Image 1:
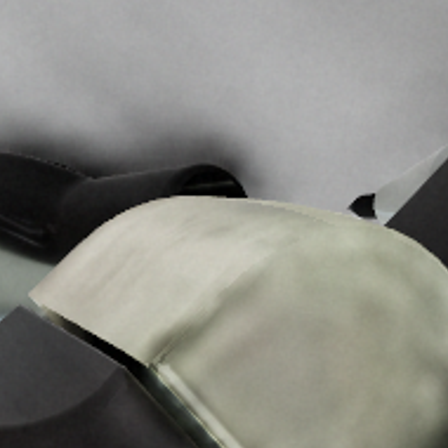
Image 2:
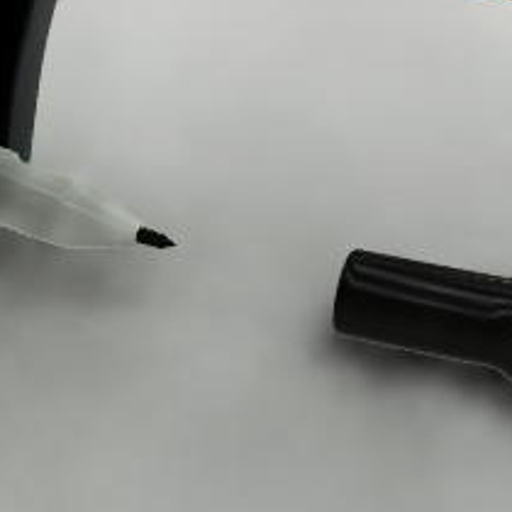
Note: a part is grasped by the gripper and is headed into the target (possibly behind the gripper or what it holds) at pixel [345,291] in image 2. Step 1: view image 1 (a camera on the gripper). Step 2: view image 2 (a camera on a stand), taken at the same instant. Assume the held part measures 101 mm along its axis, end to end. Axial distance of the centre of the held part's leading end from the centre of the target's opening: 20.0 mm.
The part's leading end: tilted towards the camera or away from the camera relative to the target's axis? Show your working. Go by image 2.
Leading end at (177, 246)
20 mm back along its center line: (36, 201)
If it were straight, that would be at (44, 211)
The difference has a component of 11.7 px towards the camera
At about 4.63 px/mm, that's 11.7 / 4.63 = 2.5 mm
Its rear end leans asin(2.5 / 20) = 7° that way, so its leading end points away from the camera
So: away

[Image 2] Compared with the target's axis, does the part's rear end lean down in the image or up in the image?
up

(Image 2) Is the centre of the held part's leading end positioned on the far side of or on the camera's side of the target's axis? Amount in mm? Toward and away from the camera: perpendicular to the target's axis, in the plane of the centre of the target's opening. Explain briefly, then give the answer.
Image 2: leading end at (177, 246), target at (345, 291)
Image 1: leading end at (346, 208), target at (211, 219)
Let g be the gap along the axis, d the offset away from image 2's camera, and s the offset downward in image 2
s ≈ -0.7 mm
In image 2 it looks 20.2 mm out along the axis: 0.98 g - 0.2 d = 20.2
In image 1 it looks 10.3 mm out along the axis: 0.64 g + 0.76 d + 0.12 s = 10.3
Solving: g = 20.0 mm, d = -3.2 mm
So: 3.2 mm to the camera's side
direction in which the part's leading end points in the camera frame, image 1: [-0.63, 0.15, 0.76]
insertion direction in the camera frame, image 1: [-0.72, 0.17, 0.67]
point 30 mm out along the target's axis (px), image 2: (118, 236)
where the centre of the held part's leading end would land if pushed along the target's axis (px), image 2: (340, 283)
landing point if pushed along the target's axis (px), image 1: (181, 224)

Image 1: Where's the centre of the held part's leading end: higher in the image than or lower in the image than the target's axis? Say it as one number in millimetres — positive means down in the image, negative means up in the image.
0.2
